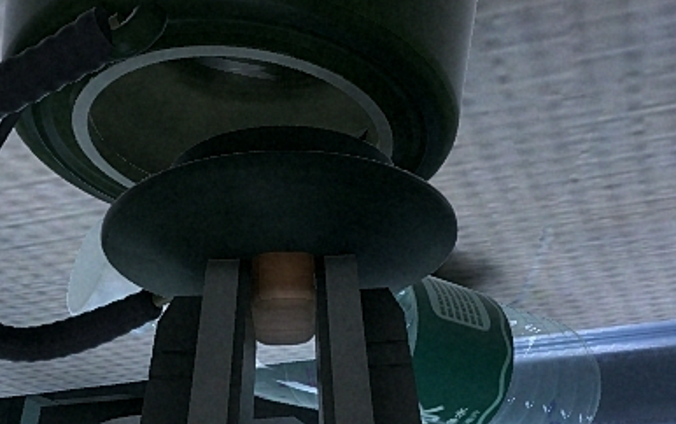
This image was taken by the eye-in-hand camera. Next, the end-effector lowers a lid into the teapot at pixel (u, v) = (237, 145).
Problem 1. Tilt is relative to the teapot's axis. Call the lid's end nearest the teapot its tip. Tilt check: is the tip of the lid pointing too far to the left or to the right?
left
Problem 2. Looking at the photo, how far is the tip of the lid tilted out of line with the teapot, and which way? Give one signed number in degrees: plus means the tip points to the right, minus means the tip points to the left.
-3.6°
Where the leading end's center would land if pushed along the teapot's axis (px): [286, 146]
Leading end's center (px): [284, 185]
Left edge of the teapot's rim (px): [87, 133]
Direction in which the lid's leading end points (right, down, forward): [-0.07, -0.85, 0.52]
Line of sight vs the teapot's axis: 58.4 degrees
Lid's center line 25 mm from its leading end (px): [284, 316]
